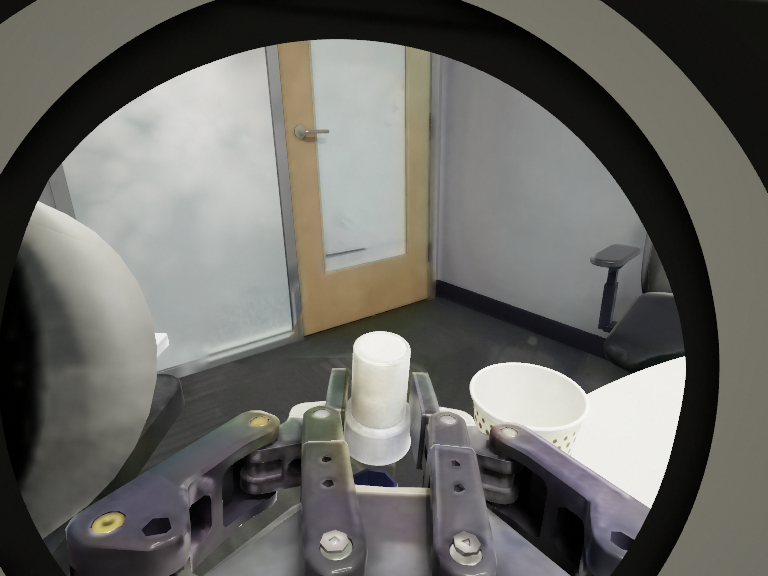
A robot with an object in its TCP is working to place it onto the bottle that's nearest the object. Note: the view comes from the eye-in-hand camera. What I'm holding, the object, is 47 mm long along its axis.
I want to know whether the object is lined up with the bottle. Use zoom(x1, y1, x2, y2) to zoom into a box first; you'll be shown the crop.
zoom(220, 240, 530, 550)
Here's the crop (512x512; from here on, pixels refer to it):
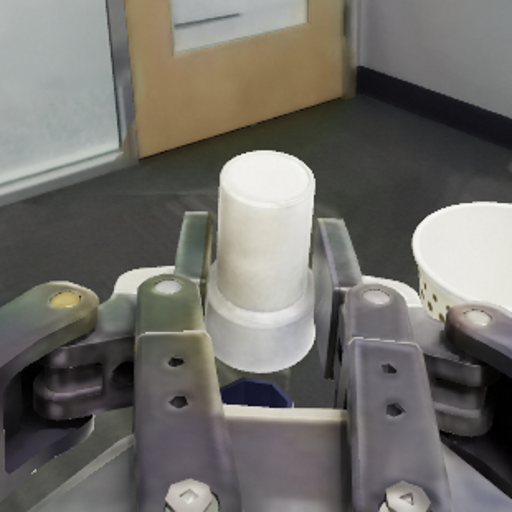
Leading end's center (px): (258, 327)
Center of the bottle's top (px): (249, 408)
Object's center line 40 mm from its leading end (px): (266, 200)
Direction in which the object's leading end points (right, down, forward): [-0.06, 0.88, 0.47]
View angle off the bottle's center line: 47°
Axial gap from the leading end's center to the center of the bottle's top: 24.0 mm
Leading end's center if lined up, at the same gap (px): (246, 332)
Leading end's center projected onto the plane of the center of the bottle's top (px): (260, 403)

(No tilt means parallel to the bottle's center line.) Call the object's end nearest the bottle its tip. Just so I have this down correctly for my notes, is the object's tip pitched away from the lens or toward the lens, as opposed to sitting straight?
Away

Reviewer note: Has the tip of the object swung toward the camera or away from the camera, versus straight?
The tip has swung 9° away from the camera.

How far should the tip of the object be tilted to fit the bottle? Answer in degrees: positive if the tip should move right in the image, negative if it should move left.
+4°

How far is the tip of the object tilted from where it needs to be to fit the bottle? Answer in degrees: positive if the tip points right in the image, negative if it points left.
-4°

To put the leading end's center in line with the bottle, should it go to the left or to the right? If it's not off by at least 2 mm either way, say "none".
Left

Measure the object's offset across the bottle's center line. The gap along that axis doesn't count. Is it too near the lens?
No

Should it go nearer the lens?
Yes
